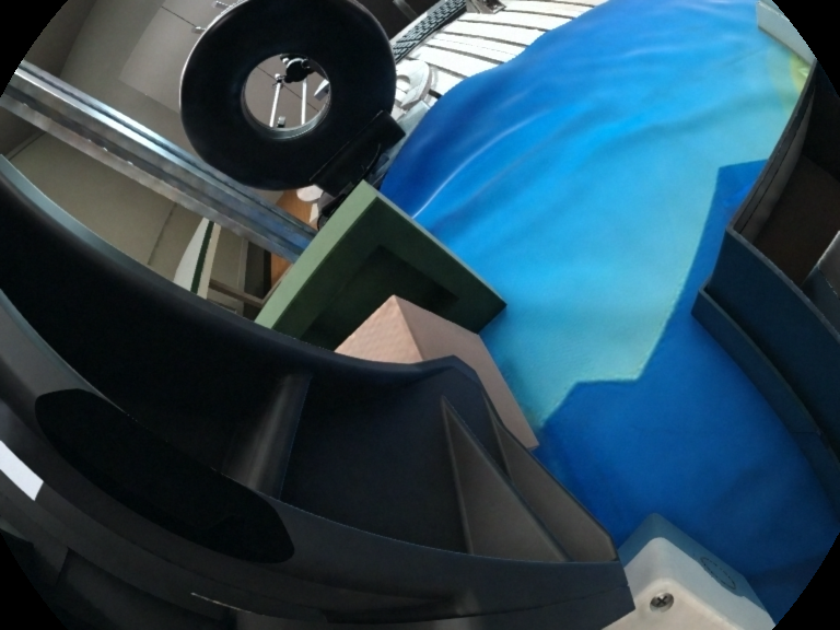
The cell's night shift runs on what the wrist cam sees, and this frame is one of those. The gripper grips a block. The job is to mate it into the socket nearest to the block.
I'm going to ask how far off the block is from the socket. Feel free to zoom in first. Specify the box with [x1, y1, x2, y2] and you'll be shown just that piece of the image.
[210, 170, 510, 470]
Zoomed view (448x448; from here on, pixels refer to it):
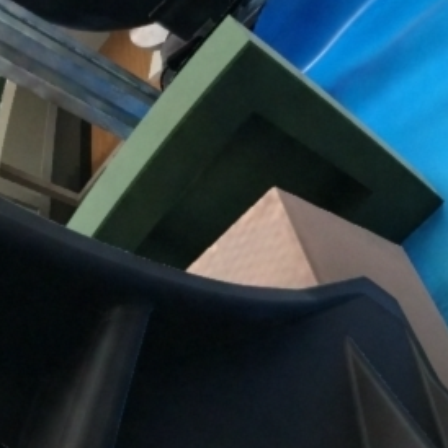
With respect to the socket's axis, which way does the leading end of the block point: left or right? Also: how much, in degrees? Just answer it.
4° right
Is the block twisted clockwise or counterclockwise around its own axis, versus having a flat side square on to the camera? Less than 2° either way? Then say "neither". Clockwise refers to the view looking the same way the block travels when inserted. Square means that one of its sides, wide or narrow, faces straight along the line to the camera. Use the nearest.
counterclockwise
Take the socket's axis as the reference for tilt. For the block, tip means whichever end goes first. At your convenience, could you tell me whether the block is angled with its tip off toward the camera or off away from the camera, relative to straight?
Toward
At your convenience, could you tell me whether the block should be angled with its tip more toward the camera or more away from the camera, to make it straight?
Away
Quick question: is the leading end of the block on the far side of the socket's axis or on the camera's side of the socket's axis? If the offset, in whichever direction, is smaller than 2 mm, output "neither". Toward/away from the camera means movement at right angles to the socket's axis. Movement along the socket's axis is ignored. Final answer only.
neither
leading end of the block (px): [276, 281]
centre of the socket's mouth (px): [259, 222]
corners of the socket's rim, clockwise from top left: [253, 110], [374, 192], [264, 298], [129, 256]
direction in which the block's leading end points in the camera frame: [-0.36, -0.74, 0.57]
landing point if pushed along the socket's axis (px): [250, 227]
